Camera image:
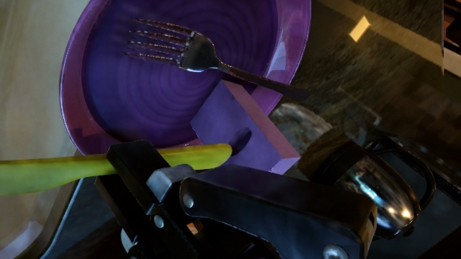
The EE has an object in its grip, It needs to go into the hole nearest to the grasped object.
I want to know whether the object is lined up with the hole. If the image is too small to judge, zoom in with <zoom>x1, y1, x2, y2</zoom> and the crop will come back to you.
<zoom>160, 90, 280, 210</zoom>
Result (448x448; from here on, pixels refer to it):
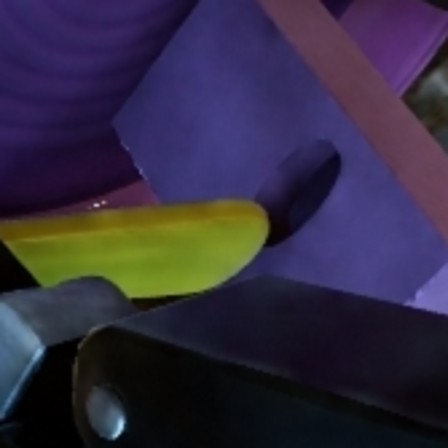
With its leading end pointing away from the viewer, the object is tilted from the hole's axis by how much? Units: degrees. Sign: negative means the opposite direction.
-4
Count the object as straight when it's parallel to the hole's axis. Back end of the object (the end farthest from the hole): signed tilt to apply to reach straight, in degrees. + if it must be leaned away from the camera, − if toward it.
-4°
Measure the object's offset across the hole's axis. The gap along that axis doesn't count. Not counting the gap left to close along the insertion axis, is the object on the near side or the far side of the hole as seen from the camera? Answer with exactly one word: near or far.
far
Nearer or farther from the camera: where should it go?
nearer
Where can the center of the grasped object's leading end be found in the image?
[254, 243]
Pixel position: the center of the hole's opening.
[292, 193]
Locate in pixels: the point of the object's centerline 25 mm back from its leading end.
[153, 250]
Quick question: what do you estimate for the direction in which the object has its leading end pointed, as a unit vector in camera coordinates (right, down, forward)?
[0.68, 0.02, 0.73]
